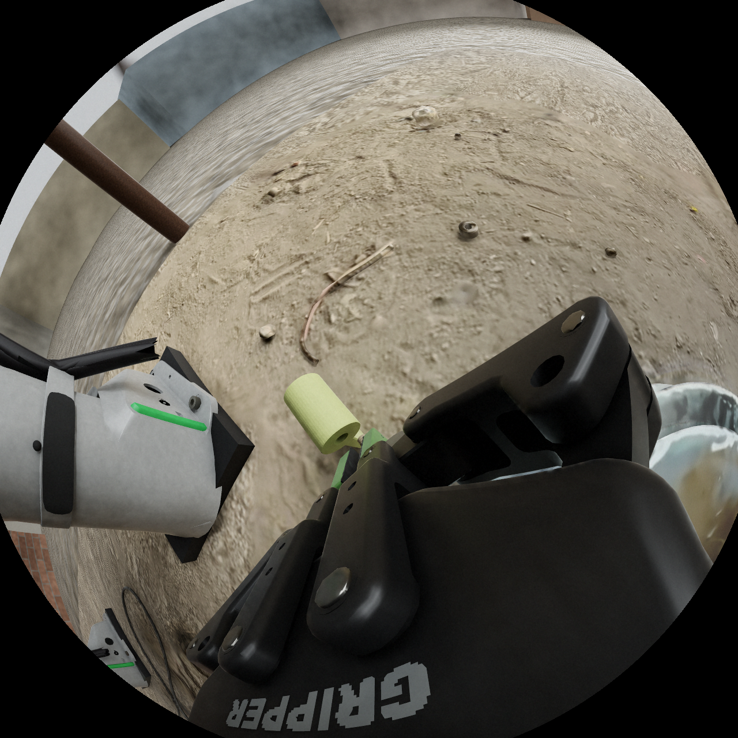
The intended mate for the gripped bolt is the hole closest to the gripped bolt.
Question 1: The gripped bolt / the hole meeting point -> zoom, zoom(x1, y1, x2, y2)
zoom(330, 390, 430, 490)
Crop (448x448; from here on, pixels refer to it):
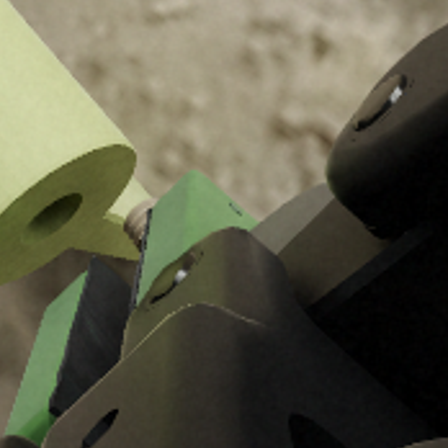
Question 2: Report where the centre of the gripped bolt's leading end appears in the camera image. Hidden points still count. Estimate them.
(143,212)
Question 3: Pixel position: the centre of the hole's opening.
(51,219)
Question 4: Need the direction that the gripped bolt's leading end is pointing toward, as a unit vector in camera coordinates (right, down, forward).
[-0.54, -0.58, 0.61]
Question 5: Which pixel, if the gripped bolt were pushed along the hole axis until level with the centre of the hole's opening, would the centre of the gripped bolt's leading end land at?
(113,178)
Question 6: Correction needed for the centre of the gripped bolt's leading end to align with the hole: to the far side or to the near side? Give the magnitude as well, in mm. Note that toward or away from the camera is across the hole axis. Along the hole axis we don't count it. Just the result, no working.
near side, 3 mm
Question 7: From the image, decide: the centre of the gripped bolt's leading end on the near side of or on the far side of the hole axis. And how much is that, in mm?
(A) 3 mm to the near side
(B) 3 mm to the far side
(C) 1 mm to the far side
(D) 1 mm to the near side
B
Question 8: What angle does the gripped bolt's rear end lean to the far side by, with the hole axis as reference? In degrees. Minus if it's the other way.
-11
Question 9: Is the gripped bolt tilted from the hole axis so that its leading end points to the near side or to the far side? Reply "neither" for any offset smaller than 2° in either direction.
far side
